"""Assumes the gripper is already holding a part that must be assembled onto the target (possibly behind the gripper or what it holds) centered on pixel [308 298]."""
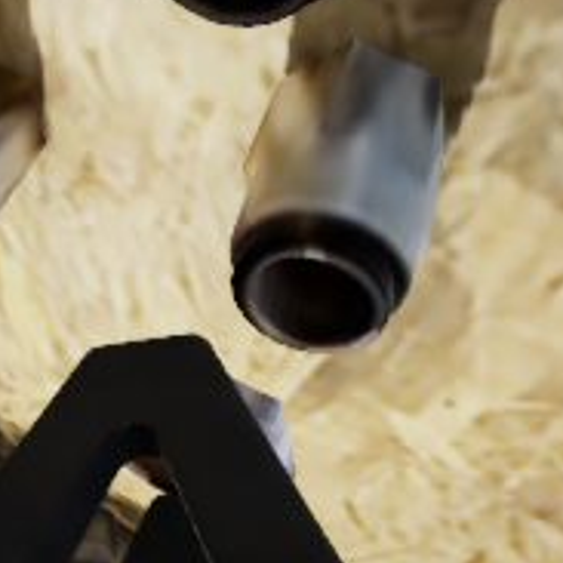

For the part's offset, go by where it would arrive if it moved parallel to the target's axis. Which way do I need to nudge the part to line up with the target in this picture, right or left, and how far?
Right, 9.0 mm
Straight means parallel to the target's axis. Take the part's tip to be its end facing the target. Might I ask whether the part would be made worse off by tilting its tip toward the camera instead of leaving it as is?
Yes
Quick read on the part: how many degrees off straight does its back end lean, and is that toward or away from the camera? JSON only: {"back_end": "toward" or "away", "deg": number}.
{"back_end": "away", "deg": 3}
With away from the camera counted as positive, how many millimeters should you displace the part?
-9.7 mm
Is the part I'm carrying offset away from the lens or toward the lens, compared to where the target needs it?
It's offset away from the lens.
